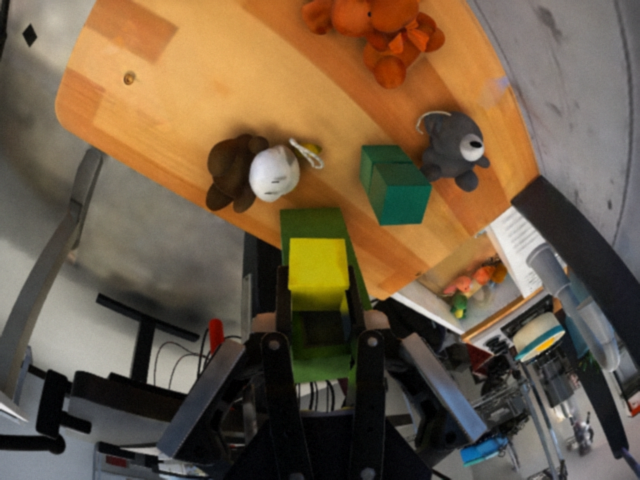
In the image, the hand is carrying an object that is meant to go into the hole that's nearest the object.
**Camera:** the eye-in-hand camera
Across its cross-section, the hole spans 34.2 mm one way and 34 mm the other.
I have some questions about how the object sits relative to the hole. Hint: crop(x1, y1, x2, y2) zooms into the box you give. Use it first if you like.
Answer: crop(250, 210, 410, 370)
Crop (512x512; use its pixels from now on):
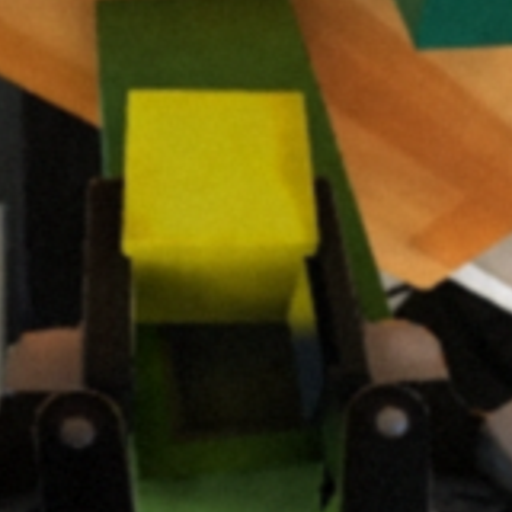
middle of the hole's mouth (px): (265, 338)
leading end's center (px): (210, 251)
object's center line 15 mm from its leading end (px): (214, 209)
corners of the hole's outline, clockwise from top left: (159, 269), (337, 254), (381, 410), (181, 434)
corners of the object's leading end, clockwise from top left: (132, 184), (283, 185), (294, 322), (128, 323)
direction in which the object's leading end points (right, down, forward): [-0.06, 0.62, 0.78]
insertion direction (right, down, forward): [-0.06, 0.73, 0.68]
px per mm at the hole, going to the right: 5.7
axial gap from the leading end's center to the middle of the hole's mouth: 5 mm
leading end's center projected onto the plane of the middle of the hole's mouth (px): (208, 265)
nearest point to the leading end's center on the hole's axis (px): (268, 325)

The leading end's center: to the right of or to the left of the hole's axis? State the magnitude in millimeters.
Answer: 12 mm left

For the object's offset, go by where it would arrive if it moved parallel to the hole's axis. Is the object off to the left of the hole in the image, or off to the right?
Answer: It's off to the left.

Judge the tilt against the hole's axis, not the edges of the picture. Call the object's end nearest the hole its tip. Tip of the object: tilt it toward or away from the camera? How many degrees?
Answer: Toward, 9°

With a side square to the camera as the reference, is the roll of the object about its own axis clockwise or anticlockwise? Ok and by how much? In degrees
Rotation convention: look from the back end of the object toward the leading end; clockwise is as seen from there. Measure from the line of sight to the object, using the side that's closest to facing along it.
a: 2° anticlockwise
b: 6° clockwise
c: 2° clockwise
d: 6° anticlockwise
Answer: d

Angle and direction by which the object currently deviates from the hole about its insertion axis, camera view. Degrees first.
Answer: 6° clockwise

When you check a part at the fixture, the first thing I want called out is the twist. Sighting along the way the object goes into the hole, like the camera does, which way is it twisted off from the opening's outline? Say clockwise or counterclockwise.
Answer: clockwise

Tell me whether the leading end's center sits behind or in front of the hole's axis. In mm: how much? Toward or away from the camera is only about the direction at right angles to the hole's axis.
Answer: 14 mm behind

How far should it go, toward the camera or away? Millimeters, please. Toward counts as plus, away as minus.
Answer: +14 mm
